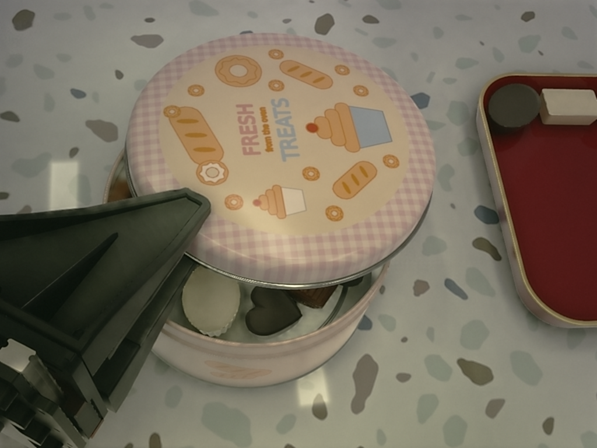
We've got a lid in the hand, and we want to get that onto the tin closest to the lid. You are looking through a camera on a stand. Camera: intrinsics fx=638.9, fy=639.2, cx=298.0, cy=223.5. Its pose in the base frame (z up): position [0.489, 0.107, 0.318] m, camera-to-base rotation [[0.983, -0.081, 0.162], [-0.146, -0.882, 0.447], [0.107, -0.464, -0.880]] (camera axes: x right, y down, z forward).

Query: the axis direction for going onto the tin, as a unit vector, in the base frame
[0.00, 0.00, -1.00]
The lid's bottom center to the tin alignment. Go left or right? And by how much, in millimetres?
left, 10.4 mm
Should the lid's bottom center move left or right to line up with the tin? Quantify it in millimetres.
left, 10.4 mm
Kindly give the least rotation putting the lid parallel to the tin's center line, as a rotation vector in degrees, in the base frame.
[6, -3, 0]
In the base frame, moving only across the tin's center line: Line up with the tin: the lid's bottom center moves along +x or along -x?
-x
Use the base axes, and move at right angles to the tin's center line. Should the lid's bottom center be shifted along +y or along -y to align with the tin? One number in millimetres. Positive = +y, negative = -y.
-17.5
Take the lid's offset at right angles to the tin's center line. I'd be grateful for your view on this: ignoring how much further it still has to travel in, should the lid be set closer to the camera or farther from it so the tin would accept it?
closer
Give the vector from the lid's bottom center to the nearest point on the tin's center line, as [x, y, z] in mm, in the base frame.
[-14.7, -17.5, 0.0]
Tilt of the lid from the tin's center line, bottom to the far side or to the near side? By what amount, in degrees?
near side, 7°
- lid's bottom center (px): [282, 153]
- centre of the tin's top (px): [253, 203]
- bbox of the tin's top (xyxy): [101, 87, 398, 346]
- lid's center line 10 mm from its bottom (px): [285, 139]
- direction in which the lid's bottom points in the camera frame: [-0.14, 0.56, 0.82]
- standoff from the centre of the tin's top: 12.5 mm
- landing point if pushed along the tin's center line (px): [280, 168]
